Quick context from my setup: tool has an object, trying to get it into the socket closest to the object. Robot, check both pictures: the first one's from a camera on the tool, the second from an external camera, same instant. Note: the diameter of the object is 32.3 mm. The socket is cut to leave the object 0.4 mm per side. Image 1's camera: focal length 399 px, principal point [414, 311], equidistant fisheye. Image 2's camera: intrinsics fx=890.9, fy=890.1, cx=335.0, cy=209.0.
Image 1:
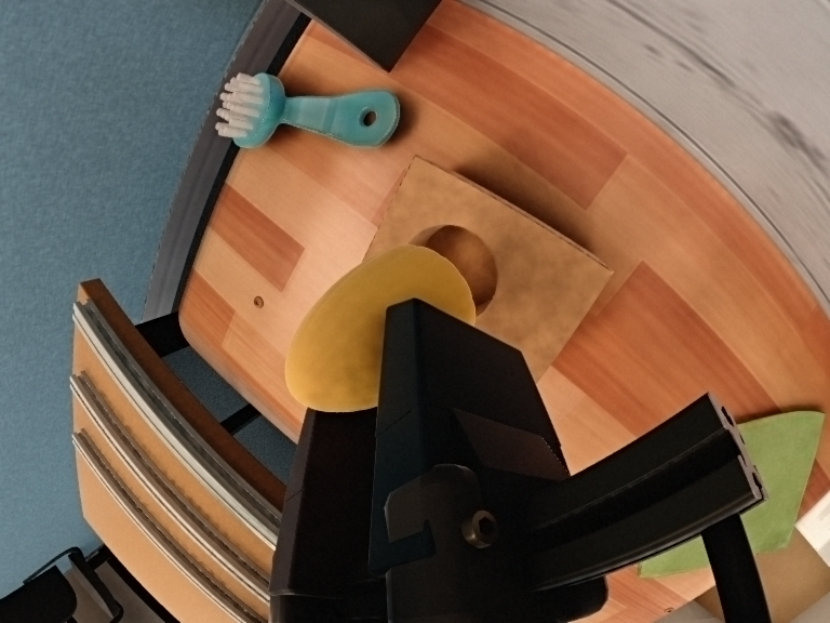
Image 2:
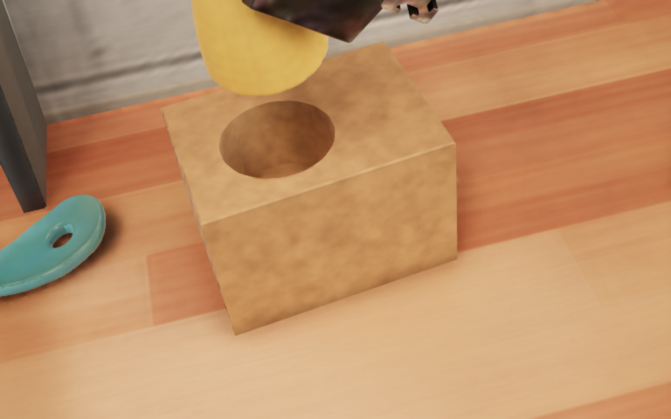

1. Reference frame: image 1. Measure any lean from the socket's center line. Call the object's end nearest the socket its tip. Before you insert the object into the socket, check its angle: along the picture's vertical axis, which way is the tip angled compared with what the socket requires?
Up

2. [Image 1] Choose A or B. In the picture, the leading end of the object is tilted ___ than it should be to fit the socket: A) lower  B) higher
B

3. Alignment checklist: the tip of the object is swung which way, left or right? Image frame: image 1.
right

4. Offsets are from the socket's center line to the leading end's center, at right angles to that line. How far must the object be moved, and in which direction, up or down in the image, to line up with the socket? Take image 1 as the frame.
3.2 mm up
